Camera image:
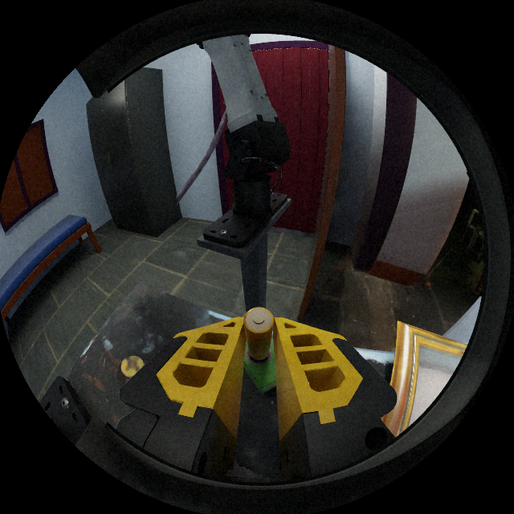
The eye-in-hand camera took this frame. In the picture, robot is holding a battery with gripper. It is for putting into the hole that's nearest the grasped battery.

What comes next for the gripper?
Swing the battery's upper end 3.2 deg away from the camera, pivoting on its lower end. Then slide it straight in.
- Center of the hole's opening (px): [258, 352]
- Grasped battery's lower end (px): [259, 350]
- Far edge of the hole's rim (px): [258, 343]
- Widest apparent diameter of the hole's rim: 21 px
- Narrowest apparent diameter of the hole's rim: 19 px
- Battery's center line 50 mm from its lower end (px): [258, 318]
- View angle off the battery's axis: 17.5 deg
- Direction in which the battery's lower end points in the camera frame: [0.01, 0.73, 0.68]
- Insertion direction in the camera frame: [0.01, 0.77, 0.64]
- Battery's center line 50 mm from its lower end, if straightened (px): [258, 313]
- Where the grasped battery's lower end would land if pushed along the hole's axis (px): [259, 352]
